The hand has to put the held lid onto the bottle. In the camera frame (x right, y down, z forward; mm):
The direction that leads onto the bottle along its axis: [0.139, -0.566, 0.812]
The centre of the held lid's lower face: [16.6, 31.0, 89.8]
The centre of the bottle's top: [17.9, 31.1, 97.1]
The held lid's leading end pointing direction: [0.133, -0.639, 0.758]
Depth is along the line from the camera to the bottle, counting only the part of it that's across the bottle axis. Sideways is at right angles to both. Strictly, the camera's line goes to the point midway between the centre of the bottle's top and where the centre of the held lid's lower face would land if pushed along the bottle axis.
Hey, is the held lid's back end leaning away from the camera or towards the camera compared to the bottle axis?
away
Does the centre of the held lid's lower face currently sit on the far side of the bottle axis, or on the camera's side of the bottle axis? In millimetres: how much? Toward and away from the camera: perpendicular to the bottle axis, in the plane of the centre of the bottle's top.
camera's side, 4 mm
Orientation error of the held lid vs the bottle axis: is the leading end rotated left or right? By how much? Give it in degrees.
0°
